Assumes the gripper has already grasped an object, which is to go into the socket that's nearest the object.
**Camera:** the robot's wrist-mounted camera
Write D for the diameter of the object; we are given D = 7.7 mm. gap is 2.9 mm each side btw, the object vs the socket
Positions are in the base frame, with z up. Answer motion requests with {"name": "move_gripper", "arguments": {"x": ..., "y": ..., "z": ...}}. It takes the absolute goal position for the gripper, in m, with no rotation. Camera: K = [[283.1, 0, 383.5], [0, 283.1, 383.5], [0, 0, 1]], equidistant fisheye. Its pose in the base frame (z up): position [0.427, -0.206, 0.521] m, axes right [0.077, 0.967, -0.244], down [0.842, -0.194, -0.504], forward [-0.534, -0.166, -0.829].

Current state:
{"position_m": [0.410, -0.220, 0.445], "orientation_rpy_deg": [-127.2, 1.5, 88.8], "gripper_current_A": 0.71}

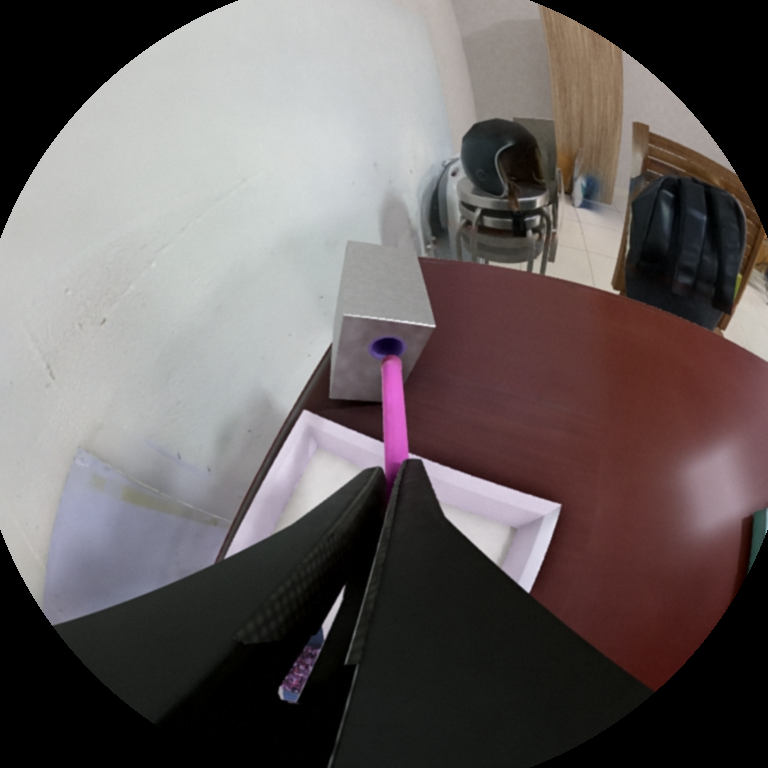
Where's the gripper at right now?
[0.410, -0.220, 0.445]
